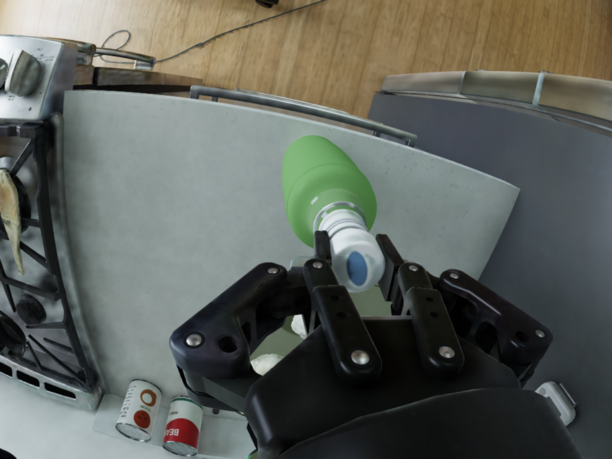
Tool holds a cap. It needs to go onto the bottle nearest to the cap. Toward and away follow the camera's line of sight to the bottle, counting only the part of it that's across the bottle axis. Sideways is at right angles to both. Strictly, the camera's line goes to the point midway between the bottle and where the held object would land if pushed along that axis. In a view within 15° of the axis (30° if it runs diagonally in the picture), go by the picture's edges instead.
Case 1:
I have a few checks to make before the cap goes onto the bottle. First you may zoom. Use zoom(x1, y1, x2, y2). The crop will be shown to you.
zoom(300, 200, 400, 300)
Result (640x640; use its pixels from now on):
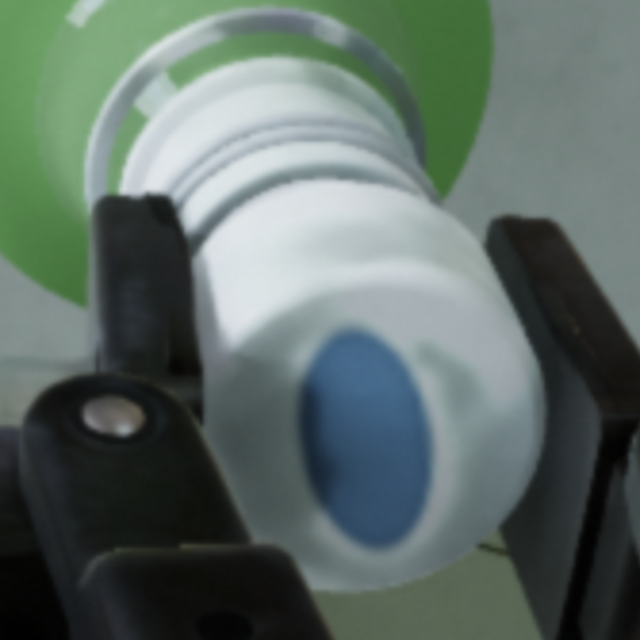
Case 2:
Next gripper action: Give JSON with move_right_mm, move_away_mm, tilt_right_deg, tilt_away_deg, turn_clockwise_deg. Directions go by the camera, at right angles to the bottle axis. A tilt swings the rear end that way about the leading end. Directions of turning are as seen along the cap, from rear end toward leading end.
{"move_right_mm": -0.2, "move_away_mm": -3.1, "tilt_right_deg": 3, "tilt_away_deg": 5, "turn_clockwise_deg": 0}
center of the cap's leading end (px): [335, 343]
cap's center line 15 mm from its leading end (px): [363, 430]
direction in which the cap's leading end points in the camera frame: [-0.01, -0.39, 0.92]
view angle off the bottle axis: 32.0°
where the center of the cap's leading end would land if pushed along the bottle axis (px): [325, 322]
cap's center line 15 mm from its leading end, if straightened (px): [377, 438]
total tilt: 5.8°
